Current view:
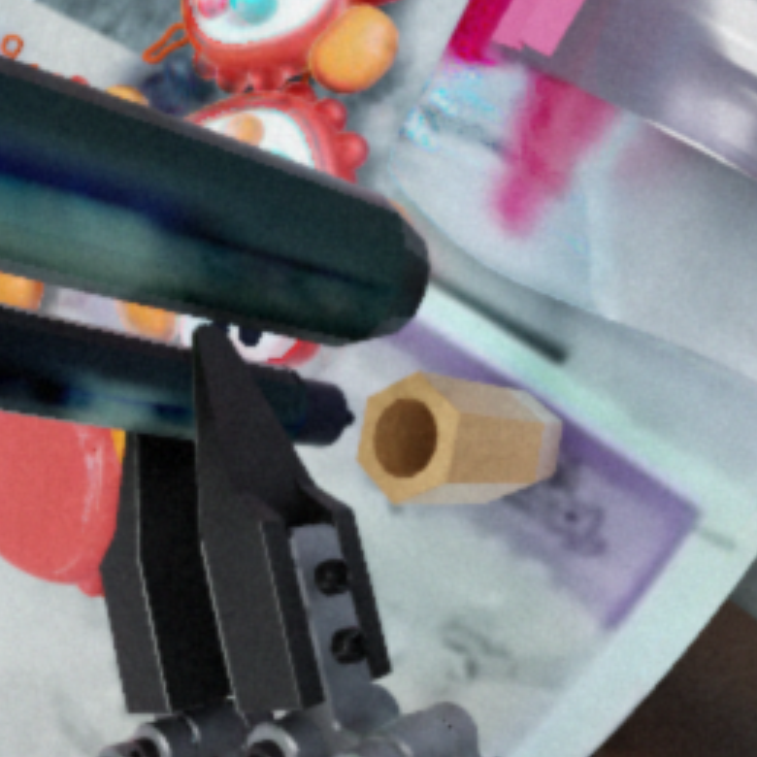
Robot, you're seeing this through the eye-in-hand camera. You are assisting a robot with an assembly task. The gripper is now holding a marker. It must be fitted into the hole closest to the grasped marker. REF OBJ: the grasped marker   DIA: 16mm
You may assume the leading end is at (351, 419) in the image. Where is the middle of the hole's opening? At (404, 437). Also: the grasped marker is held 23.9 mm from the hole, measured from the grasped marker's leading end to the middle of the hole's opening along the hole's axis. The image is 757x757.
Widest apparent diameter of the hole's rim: 81 px
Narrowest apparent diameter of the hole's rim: 63 px
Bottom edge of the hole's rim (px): (399, 478)
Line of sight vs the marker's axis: 41°
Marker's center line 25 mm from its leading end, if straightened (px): (259, 406)
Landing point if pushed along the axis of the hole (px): (422, 427)

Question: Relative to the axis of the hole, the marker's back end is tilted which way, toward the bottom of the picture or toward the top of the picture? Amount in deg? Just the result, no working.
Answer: Up, 1°

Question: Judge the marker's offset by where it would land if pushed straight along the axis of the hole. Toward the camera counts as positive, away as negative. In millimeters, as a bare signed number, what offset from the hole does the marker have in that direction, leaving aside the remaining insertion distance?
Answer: 4.6

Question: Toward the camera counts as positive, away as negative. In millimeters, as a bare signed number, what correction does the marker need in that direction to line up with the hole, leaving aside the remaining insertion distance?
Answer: -4.6

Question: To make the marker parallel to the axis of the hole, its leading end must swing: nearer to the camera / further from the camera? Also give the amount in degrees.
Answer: Nearer, 1°
